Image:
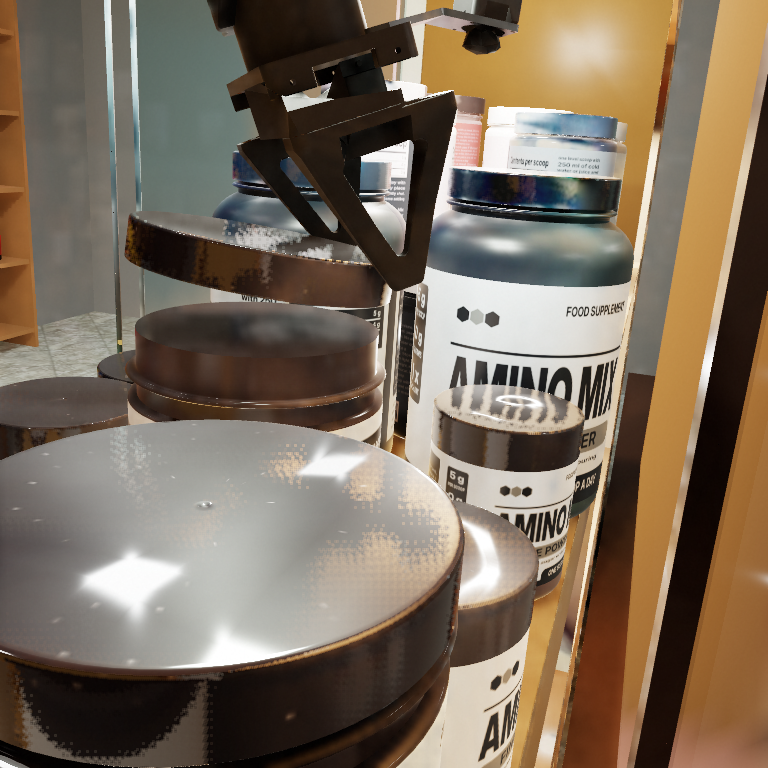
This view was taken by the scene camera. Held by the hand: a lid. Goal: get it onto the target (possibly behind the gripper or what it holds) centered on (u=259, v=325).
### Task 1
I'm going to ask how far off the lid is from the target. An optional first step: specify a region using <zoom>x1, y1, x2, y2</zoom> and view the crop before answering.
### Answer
<zoom>40, 0, 510, 470</zoom>
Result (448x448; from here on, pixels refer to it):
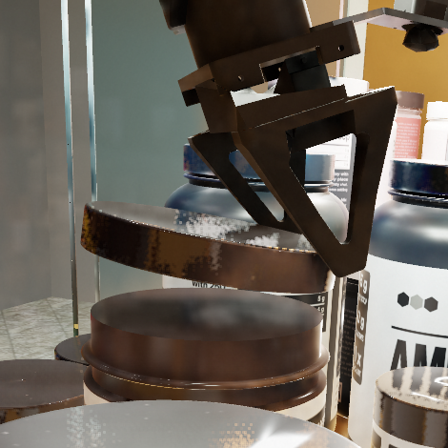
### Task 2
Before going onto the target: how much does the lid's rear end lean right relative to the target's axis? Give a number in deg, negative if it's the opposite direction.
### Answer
8
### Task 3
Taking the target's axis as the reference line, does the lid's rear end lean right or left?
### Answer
Right
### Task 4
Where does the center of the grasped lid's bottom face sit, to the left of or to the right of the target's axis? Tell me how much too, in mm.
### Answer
0.2 mm right
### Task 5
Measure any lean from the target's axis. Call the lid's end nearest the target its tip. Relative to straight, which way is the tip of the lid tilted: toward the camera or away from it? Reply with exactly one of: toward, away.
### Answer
toward
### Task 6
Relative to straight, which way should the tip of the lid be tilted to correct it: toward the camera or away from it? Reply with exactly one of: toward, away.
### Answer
away
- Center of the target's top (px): (209, 310)
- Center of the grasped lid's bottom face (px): (210, 263)
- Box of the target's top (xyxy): [90, 287, 322, 341]
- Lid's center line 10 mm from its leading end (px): (213, 243)
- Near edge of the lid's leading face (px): (211, 284)
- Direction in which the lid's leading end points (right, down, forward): [-0.19, 0.95, 0.24]
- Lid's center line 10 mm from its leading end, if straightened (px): (211, 243)
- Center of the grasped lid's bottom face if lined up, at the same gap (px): (210, 263)
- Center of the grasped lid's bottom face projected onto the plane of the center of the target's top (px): (209, 310)
